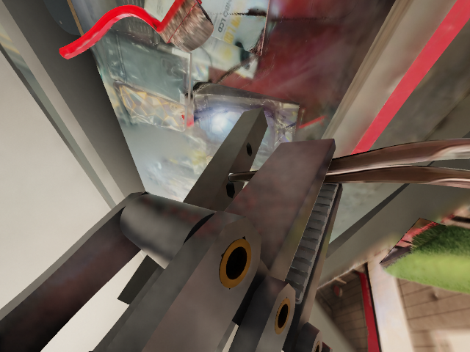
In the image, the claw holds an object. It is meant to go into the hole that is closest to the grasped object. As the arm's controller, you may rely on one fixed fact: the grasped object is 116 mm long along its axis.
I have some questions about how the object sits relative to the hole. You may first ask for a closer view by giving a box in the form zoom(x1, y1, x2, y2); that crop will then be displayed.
zoom(180, 130, 280, 230)
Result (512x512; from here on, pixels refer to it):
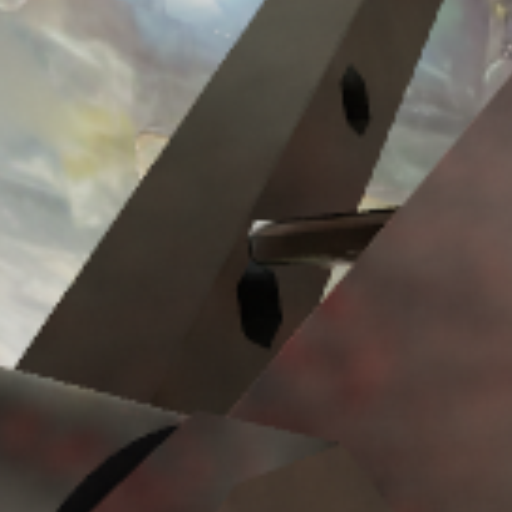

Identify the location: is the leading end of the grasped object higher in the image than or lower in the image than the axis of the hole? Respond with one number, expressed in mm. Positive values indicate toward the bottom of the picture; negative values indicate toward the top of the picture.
-7.1

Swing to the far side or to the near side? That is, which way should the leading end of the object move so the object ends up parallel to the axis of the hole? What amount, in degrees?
near side, 5°

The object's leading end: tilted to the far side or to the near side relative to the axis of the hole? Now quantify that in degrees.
far side, 5°

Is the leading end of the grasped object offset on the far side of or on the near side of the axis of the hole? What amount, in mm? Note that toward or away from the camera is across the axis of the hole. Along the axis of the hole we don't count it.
near side, 2.4 mm

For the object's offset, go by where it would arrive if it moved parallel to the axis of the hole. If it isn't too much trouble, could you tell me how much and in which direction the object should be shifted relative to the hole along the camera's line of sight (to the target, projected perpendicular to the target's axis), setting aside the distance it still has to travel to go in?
2.4 mm away from the camera

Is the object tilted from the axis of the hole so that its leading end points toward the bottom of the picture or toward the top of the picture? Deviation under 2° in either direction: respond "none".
none

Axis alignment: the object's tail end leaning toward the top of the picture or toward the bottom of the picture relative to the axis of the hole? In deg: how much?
down, 1°

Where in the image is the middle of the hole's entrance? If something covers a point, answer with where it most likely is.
x=260, y=304

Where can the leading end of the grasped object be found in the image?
x=258, y=243

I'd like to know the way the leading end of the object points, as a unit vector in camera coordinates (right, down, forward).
[-0.83, 0.05, 0.55]

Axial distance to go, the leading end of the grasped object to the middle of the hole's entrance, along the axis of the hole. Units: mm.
1.5 mm

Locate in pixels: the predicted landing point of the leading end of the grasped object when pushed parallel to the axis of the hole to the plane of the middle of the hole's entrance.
x=246, y=244

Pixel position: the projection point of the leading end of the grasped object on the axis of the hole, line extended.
x=271, y=303
